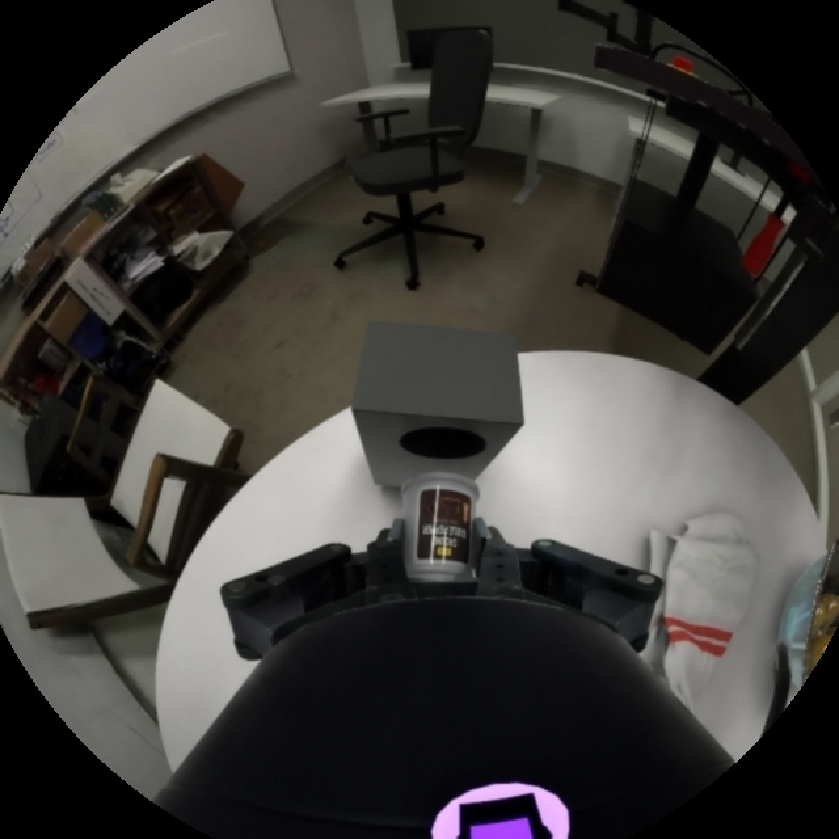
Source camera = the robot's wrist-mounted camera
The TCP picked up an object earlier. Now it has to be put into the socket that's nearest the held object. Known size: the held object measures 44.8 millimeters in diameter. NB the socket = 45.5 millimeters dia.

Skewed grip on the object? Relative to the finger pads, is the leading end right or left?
Right
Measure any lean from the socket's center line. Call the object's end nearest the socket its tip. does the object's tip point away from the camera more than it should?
yes
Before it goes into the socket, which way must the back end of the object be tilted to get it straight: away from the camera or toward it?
The back end must be tilted 15° away from the camera.
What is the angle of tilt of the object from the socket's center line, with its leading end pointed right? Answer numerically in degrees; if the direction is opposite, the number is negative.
0
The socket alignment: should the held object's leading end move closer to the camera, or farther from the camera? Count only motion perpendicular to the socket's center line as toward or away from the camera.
Closer
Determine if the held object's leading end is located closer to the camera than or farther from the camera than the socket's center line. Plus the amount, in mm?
24.6 mm farther
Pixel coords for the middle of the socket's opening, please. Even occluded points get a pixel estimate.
(442, 445)
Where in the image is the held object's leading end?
(440, 491)
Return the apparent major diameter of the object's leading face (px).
78
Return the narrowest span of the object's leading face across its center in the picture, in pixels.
37
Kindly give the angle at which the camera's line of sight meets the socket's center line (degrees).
69
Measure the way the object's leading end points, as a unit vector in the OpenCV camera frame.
[0.08, -0.76, 0.64]
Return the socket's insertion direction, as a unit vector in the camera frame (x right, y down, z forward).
[0.07, -0.90, 0.42]
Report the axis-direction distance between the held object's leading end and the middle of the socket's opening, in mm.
18.8
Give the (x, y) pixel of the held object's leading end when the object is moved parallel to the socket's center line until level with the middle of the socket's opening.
(442, 459)
